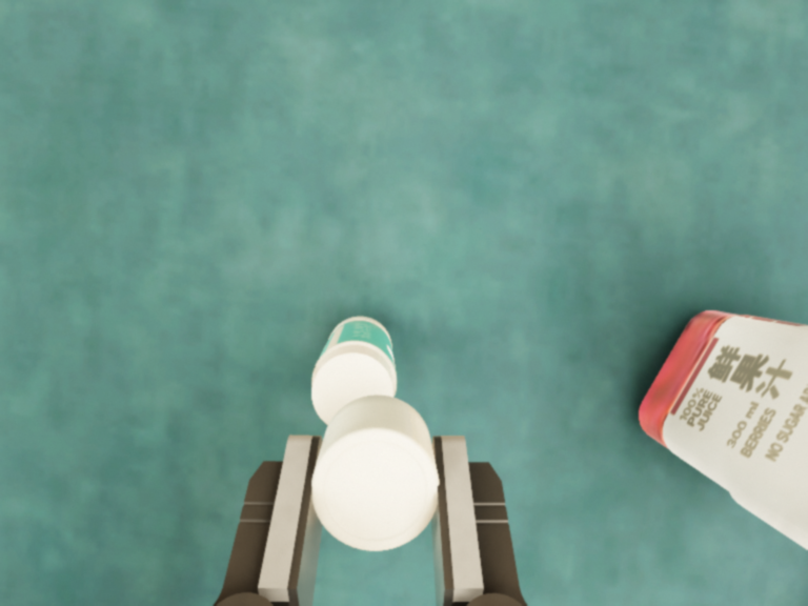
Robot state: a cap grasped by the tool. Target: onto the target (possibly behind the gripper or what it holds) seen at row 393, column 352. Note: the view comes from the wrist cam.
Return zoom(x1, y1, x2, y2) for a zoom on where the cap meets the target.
zoom(260, 310, 500, 550)
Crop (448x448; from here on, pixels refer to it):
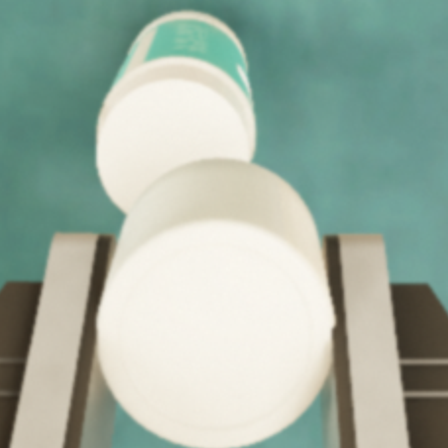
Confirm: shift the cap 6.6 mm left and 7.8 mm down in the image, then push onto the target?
No. That move goes the wrong way. Swing the cap's tail end 2° up in the image, pivoting on its leading end. Shift the cap 6.6 mm left and 7.8 mm up in the image. Then guide it straight on.
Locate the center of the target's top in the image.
(173, 155)
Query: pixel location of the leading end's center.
(219, 255)
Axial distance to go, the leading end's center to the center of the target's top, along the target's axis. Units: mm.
Hard to tell from nearly end-on: roughly 10 to 29 mm. A side view would help.
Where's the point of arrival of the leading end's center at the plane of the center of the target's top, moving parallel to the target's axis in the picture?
(219, 208)
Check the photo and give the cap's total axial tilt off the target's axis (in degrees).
2
